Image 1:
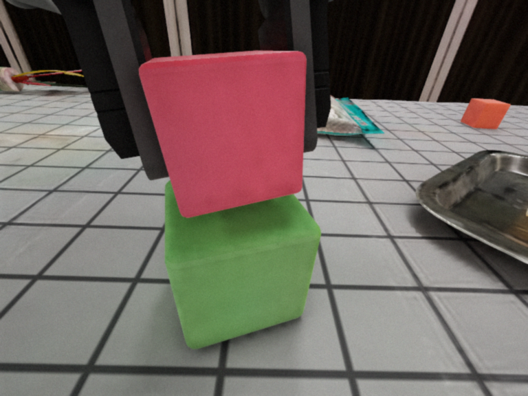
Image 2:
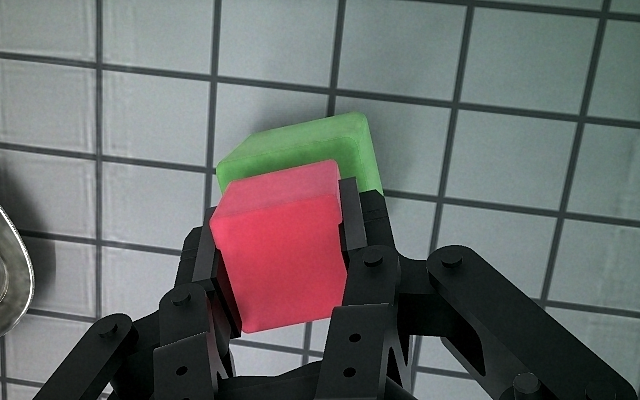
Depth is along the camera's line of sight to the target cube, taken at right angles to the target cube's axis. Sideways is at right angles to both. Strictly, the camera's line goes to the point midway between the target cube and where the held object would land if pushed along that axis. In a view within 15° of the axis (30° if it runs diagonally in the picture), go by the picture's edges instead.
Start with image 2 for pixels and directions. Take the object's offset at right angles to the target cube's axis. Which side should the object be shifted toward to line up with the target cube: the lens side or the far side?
the far side

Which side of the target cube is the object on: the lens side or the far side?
the lens side

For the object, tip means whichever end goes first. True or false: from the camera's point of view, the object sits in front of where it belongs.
True

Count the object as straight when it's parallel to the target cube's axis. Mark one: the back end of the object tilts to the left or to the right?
right
